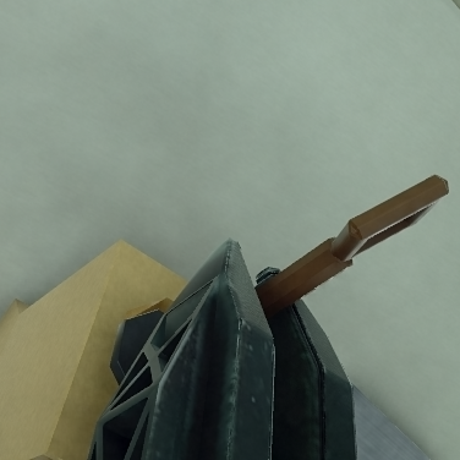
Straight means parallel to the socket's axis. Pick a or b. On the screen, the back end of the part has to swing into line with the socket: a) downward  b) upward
a
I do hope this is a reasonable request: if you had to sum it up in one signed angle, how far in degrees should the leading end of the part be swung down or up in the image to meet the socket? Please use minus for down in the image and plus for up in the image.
+7°
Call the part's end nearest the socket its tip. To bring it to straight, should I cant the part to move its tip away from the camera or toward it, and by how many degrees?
Tip away from the camera, 8°
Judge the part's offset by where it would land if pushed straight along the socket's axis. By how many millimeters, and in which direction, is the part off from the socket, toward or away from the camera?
9.5 mm toward the camera
